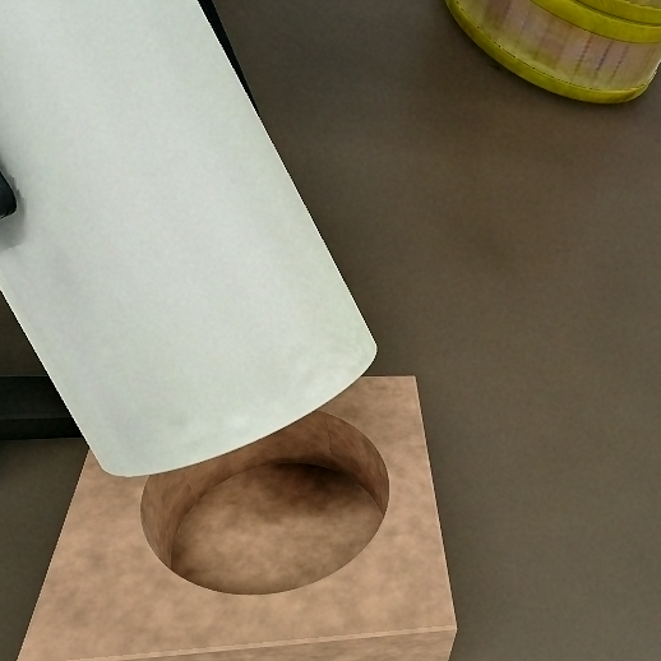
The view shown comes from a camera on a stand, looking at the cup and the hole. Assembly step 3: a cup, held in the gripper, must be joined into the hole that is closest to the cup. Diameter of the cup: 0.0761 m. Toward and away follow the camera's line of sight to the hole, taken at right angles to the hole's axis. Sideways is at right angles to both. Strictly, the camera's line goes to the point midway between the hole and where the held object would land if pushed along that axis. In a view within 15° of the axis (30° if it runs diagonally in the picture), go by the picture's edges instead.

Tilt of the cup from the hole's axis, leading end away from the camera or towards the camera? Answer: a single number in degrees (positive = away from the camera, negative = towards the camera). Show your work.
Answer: If it were straight, the cup would be seen about 49° from end-on
It's seen about 76° from end-on
Its rear end leans 76 - 49 = 27° away from the camera, so its leading end points towards the camera
Answer: -27

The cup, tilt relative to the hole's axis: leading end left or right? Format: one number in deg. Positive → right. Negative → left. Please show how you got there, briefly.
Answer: Leading end at [244, 396]
50 mm back along its center line: [135, 194]
If it were straight, that would be at [197, 204]
The difference has a component of 63.6 px left
At about 5.17 px/mm, that's 63.6 / 5.17 = 12.3 mm
Its rear end leans asin(12.3 / 50) = 14° that way, so its leading end points right
Answer: 14

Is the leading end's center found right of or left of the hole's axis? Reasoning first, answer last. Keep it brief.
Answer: Leading end at [244, 396], hole at [270, 487]
Gap along the axis ≈ 44.2 mm
Pushed straight in, it lands at [268, 496]
Its miss has a component of 3.5 px left
Scale that way ≈ 3.14 px/mm
Offset = 3.5 / 3.14 = 1.1 mm
Answer: left

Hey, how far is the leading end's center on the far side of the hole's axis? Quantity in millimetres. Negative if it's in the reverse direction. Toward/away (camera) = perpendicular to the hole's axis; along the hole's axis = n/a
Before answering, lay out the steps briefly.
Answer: Leading end at [244, 396], hole at [270, 487]
Gap along the axis ≈ 44.2 mm
Pushed straight in, it lands at [268, 496]
Its miss has a component of 8.3 px towards the camera
Scale that way ≈ 2.33 px/mm
Offset = 8.3 / 2.33 = 3.6 mm
Answer: -3.6
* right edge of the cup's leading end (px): [372, 341]
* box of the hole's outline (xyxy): [141, 405, 388, 594]
